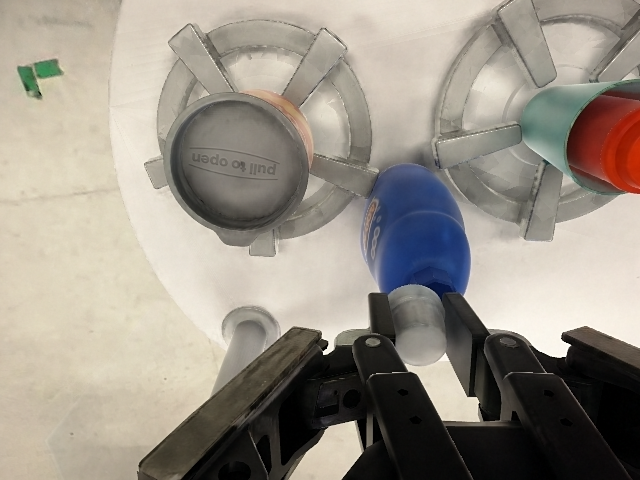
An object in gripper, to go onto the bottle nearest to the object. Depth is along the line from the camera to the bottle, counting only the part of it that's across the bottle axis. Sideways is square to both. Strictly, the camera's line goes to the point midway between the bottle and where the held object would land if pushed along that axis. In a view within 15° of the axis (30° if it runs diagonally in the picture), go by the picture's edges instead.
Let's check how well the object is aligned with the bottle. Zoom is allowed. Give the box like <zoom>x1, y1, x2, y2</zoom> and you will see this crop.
<zoom>300, 220, 470, 390</zoom>
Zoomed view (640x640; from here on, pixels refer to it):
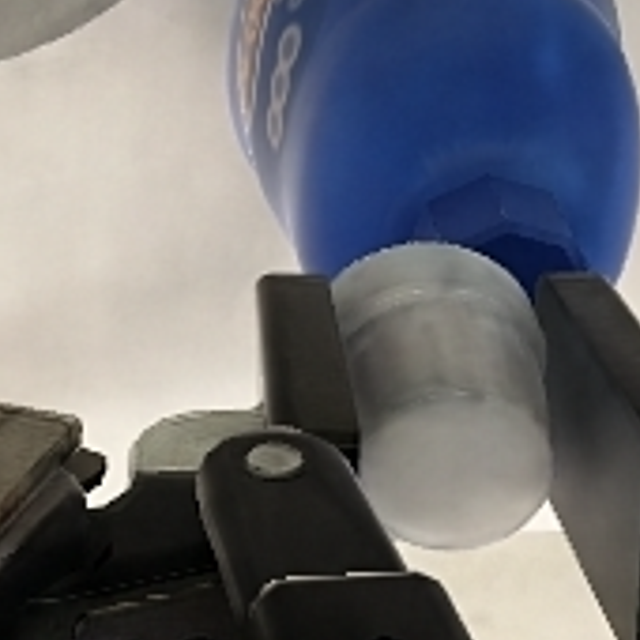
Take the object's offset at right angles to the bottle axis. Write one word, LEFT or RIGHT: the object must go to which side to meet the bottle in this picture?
RIGHT
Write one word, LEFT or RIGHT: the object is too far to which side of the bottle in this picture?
LEFT
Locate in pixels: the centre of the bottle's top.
[508, 299]
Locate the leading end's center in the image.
[419, 341]
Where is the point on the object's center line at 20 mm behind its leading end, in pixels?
[450, 452]
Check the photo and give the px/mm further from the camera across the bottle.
7.9
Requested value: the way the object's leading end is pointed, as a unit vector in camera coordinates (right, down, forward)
[0.05, -0.38, 0.92]
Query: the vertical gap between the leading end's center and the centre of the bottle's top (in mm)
5 mm
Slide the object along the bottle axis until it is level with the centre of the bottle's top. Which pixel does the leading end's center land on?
[413, 317]
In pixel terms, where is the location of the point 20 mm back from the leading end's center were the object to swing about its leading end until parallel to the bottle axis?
[450, 452]
